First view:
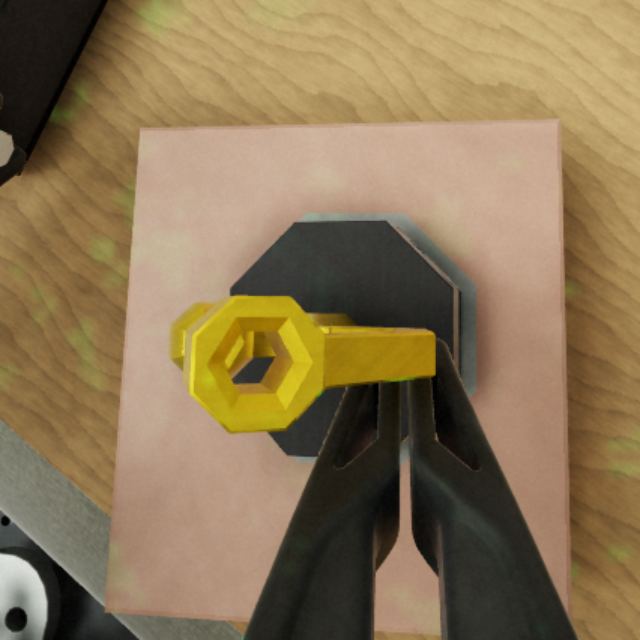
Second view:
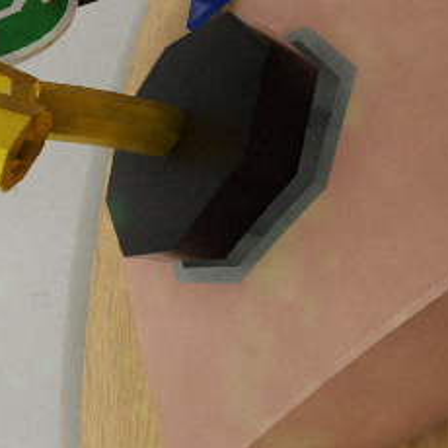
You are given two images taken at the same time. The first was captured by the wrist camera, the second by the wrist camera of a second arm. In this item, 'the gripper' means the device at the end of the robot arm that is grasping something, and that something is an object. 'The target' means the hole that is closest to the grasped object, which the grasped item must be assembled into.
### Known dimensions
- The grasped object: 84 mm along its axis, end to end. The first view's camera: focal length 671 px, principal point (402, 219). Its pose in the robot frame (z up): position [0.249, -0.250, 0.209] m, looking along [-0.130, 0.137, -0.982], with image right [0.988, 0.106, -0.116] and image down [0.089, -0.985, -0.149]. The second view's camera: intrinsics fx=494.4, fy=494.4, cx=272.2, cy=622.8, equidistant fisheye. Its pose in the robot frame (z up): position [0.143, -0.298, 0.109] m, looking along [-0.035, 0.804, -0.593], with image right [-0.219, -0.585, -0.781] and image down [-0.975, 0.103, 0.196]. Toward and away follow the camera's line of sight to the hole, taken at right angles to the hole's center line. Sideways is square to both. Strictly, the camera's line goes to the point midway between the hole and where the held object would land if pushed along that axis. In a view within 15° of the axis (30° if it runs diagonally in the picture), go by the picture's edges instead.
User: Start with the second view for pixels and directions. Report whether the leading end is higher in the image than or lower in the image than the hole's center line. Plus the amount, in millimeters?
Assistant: Higher, 0.1 mm
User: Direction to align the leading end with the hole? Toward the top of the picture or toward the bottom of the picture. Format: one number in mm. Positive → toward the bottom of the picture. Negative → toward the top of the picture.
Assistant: 0.1
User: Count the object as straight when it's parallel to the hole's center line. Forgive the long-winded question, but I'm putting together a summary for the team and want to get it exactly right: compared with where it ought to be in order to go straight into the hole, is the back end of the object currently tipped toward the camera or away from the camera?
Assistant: Toward
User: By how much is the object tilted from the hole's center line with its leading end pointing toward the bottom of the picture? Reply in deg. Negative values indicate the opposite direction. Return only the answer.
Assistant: -1
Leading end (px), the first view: (350, 335)
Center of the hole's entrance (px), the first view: (351, 335)
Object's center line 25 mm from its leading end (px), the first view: (311, 339)
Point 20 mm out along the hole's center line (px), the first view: (331, 337)
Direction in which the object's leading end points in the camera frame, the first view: [0.19, 0.14, 0.97]
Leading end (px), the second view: (218, 145)
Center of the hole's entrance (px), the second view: (235, 152)
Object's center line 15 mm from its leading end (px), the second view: (140, 125)
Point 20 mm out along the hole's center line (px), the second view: (130, 121)
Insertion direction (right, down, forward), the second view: [0.78, -0.20, 0.59]
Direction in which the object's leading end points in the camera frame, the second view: [0.75, -0.27, 0.60]
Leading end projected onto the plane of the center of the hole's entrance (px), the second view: (235, 151)
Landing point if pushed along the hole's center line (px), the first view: (353, 335)
